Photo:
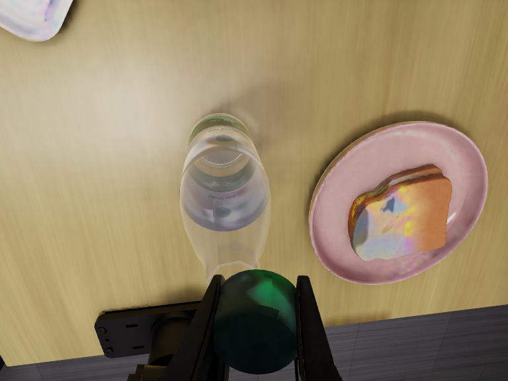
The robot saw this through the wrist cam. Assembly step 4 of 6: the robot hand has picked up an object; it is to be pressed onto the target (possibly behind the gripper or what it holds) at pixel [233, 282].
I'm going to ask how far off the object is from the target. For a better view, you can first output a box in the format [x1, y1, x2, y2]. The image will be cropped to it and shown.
[140, 160, 350, 370]
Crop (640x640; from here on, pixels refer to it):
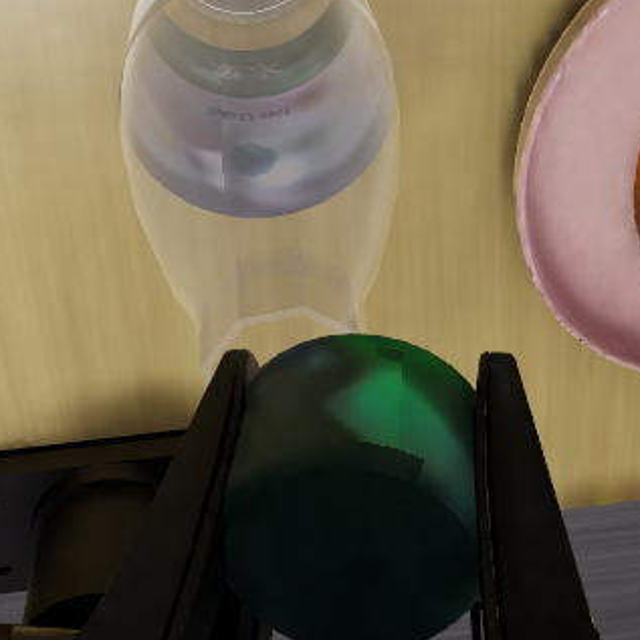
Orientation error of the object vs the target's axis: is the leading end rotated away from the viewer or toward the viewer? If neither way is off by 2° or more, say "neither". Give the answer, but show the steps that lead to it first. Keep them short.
If it were straight, the object would be seen about 46° from end-on
It's seen about 43° from end-on
Its rear end leans 46 - 43 = 3° toward the viewer, so its leading end points away from the viewer
So: away
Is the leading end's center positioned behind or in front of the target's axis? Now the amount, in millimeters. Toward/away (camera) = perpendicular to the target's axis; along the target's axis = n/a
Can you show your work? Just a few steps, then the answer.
Leading end at (361, 439), target at (285, 375)
Gap along the axis ≈ 22.0 mm
Pushed straight on, it lands at (340, 325)
Its miss has a component of 40.6 px toward the viewer
Scale that way ≈ 5.41 px/mm
Offset = 40.6 / 5.41 = 7.5 mm
So: 7.5 mm in front
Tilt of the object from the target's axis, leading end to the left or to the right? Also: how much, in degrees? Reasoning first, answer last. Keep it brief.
Leading end at (361, 439)
10 mm back along its center line: (356, 502)
If it were straight, that would be at (373, 505)
The difference has a component of 16.7 px to the left
At about 8.76 px/mm, that's 16.7 / 8.76 = 1.9 mm
Its rear end leans asin(1.9 / 10) = 11° that way, so its leading end points to the right
So: 11° right
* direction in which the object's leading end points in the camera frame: [0.07, -0.39, 0.92]
